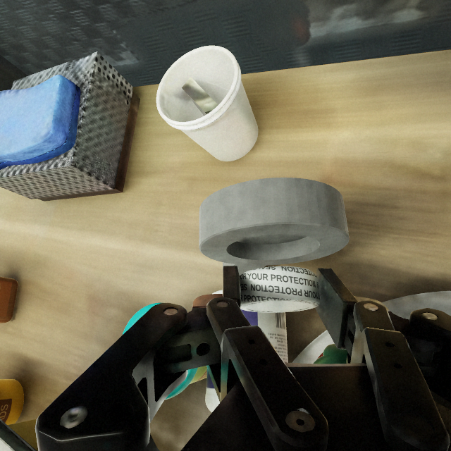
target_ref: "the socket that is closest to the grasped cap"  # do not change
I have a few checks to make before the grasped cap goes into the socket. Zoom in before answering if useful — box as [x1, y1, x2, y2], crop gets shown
[180, 170, 370, 360]
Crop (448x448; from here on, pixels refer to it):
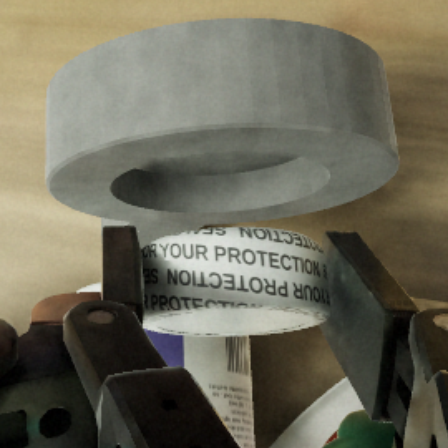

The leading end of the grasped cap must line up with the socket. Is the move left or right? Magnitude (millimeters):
Left, 0.9 mm

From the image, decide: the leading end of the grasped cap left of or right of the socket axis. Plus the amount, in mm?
Right, 0.9 mm

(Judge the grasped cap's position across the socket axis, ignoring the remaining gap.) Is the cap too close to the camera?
No.

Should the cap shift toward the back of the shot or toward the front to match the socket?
Toward the front

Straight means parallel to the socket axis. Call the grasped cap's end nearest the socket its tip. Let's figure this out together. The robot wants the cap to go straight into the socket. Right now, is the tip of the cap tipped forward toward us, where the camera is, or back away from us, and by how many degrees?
Back away from us, 2.9 degrees.

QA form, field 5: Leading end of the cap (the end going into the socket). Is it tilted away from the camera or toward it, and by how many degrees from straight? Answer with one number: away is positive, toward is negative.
2.9°

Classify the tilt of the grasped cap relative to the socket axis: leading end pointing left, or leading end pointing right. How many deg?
Right, 0.3°
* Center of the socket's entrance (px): [218, 186]
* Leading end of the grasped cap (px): [227, 250]
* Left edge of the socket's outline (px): [111, 192]
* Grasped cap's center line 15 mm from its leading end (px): [232, 321]
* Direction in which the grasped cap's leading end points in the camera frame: [-0.01, -0.92, 0.39]
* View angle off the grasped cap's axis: 75.9°
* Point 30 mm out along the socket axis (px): [228, 332]
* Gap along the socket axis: 12.4 mm
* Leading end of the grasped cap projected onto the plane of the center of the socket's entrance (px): [223, 193]
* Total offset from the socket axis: 6.2 mm
